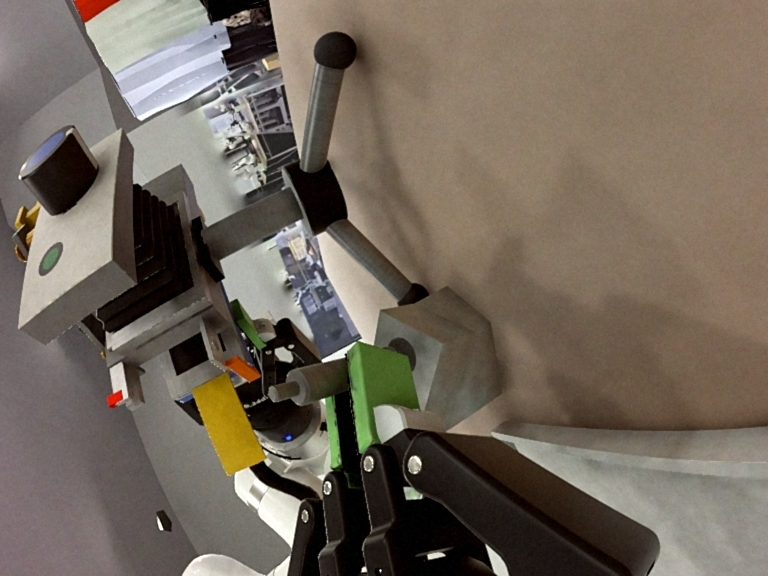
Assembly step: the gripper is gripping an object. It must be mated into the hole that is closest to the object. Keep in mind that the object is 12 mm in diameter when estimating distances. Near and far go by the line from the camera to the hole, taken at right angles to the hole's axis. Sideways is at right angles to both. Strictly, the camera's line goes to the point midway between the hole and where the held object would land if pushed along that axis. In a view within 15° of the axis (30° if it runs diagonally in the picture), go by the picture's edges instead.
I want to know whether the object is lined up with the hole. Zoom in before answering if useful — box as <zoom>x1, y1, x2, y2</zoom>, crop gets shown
<zoom>340, 320, 440, 420</zoom>
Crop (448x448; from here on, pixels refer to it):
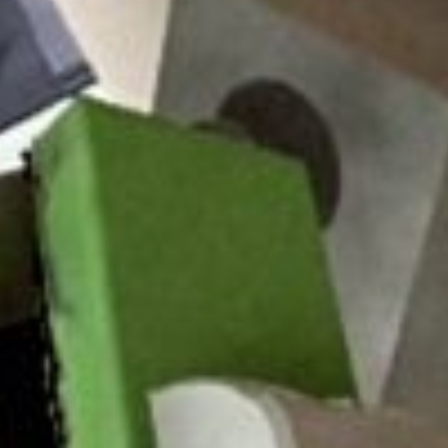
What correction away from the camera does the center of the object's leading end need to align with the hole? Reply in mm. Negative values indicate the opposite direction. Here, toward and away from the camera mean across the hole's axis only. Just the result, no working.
2.8
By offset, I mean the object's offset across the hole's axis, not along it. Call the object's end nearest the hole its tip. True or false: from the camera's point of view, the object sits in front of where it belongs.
True
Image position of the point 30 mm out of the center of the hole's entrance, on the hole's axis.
[43, 237]
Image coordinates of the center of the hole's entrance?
[274, 164]
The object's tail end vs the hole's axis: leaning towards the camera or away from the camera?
towards
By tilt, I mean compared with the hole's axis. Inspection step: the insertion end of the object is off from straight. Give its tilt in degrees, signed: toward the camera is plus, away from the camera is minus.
-9.2°
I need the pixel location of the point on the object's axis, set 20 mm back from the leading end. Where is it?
[154, 201]
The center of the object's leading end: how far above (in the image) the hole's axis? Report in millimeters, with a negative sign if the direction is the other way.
0.0
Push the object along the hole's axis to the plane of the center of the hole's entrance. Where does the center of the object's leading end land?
[292, 157]
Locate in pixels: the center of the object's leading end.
[280, 161]
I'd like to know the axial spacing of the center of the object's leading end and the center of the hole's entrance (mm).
1.8
